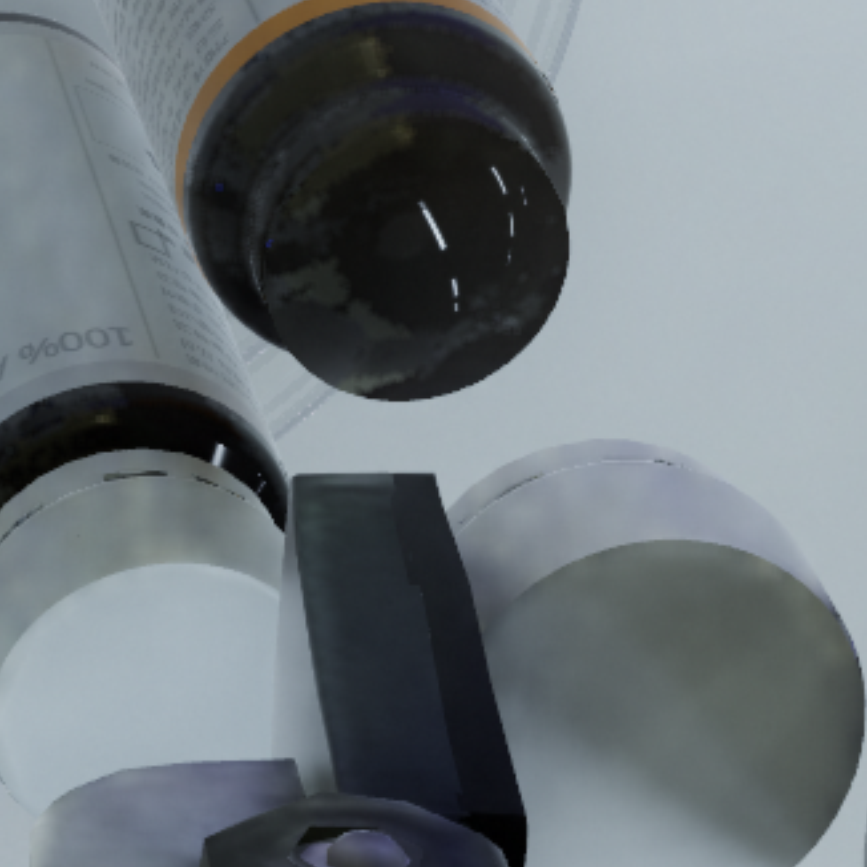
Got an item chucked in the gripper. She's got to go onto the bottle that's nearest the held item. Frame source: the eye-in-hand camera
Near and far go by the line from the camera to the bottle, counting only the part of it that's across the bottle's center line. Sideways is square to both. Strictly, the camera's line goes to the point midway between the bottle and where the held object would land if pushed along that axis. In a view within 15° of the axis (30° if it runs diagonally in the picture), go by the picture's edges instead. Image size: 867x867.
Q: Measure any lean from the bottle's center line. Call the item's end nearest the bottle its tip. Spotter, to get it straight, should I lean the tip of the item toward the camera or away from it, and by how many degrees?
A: Toward the camera, 10.1°
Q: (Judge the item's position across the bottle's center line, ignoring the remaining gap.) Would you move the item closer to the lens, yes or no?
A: Yes
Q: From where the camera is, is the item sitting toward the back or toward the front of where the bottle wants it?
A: back
